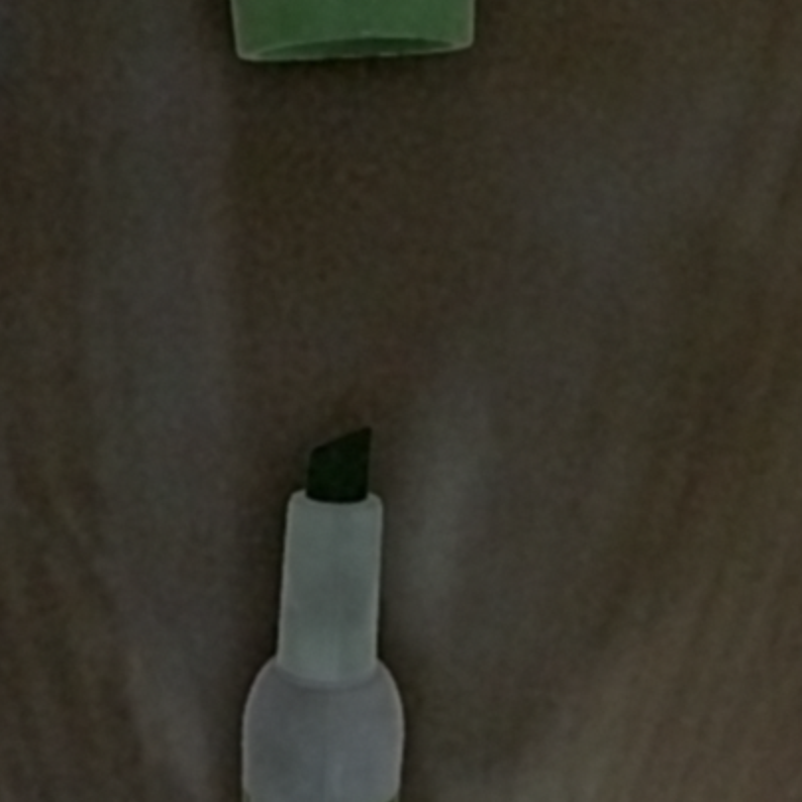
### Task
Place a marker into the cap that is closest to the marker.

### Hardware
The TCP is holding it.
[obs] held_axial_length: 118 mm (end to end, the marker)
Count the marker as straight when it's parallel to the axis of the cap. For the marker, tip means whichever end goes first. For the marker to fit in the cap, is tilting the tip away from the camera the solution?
No
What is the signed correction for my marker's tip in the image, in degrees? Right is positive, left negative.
-8°
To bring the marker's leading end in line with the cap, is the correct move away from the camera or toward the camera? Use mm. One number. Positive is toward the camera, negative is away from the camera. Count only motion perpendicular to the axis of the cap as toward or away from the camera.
+2.2
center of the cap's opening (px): x=355, y=47
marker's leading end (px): x=352, y=425
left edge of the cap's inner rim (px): x=254, y=56
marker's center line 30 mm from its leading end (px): x=332, y=723
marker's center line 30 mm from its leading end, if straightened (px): x=371, y=701
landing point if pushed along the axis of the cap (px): x=329, y=52
